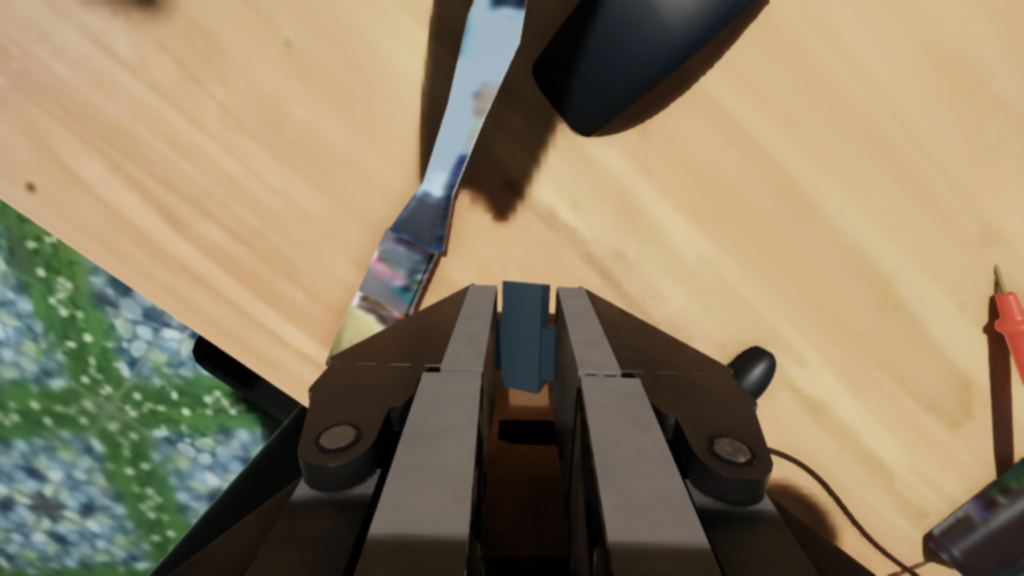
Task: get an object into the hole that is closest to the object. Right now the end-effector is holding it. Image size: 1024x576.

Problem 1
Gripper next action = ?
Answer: Swing the object's back end 7° toward the camera, pivoting on its leading end. Twist it 24° counterclockwise, as seen from its back end. Move the object 3.5 mm right and 1.9 mm away from the camera. Then slide it straight in.
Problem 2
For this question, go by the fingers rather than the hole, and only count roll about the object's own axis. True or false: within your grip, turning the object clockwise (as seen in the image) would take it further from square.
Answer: True
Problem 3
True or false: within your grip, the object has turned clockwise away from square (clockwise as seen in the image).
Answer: True
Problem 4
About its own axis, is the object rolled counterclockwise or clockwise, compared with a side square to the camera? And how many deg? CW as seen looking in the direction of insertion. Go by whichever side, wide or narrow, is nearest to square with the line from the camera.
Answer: Clockwise, 23°
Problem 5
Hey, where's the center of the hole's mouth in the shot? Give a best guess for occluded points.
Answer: (537, 431)
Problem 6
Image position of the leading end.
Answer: (523, 385)
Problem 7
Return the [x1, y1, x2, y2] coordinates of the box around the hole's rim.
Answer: [497, 419, 578, 445]
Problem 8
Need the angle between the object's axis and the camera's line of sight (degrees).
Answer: 66°
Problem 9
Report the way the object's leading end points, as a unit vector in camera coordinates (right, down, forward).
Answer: [-0.02, 0.98, 0.18]
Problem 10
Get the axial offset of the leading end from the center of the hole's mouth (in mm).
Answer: 13.6 mm
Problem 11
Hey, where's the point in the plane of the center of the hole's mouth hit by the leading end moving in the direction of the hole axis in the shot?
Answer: (522, 436)
